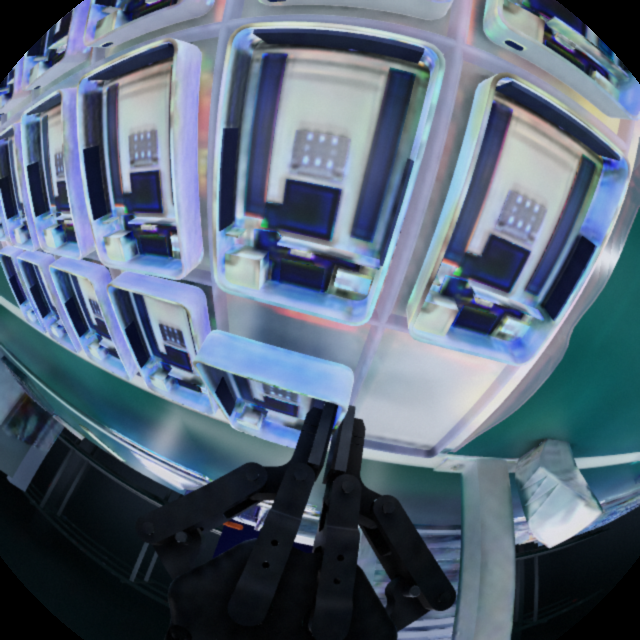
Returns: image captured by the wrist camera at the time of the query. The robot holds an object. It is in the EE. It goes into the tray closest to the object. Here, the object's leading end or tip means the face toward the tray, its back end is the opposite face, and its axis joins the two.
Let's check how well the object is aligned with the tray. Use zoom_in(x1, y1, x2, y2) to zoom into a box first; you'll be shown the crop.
zoom_in(110, 140, 450, 480)
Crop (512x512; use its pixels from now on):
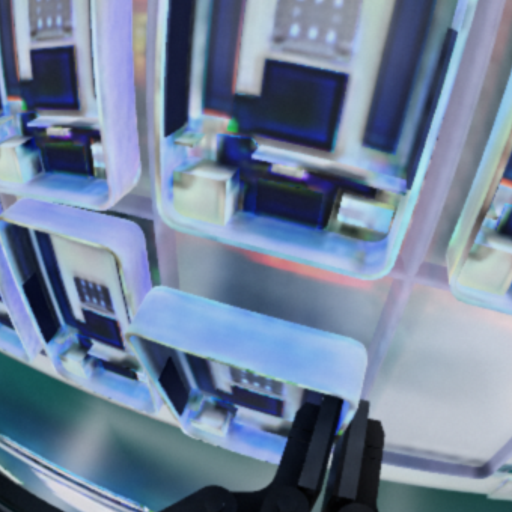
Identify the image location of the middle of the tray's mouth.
[264, 365]
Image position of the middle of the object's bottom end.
[258, 382]
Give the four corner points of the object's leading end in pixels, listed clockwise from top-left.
[150, 277], [371, 338], [325, 440], [199, 403]
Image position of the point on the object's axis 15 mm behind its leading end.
[246, 417]
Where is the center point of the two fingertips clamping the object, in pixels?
[338, 425]
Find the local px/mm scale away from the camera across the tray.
1.4
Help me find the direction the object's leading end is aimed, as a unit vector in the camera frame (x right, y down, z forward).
[0.24, -0.74, 0.62]
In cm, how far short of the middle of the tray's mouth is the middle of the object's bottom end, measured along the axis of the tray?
1.15 cm
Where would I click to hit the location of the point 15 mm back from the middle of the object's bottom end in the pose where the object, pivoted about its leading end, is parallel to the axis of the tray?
[246, 413]
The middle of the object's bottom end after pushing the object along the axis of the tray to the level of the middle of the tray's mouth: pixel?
[266, 360]
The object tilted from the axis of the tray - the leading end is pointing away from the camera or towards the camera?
towards
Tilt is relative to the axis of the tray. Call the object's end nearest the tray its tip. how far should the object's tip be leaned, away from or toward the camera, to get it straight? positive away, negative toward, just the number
+12°
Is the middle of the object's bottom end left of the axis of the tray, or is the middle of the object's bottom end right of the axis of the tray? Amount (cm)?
0.00 cm
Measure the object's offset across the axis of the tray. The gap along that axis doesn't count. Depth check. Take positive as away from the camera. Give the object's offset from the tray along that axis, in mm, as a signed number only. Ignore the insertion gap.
-3.8
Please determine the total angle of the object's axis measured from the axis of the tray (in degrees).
13°
